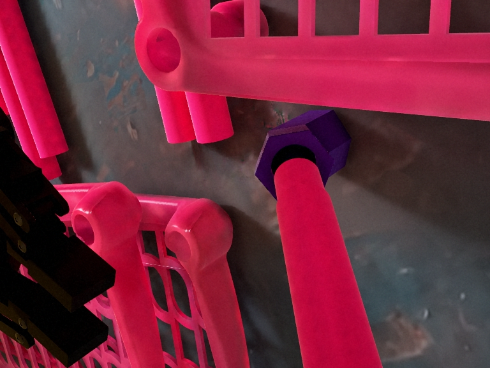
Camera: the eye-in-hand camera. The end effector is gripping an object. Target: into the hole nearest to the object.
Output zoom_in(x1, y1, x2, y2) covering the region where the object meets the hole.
zoom_in(190, 110, 410, 330)
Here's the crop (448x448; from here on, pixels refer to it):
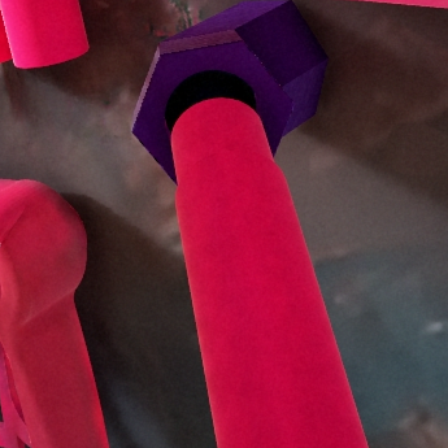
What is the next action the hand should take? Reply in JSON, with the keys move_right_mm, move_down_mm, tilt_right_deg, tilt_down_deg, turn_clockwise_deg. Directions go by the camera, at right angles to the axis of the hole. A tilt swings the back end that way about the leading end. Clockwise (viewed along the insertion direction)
{"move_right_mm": -0.6, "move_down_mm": -3.0, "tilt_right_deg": -5, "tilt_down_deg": -25, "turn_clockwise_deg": 0}
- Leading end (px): [216, 135]
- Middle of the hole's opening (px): [213, 118]
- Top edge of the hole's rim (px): [213, 69]
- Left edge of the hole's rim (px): [164, 118]
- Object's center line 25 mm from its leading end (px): [231, 197]
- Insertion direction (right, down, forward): [0.03, -0.19, 0.98]
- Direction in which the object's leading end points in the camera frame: [-0.06, -0.58, 0.82]
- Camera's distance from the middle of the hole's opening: 29.5 cm
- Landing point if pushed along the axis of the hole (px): [215, 130]
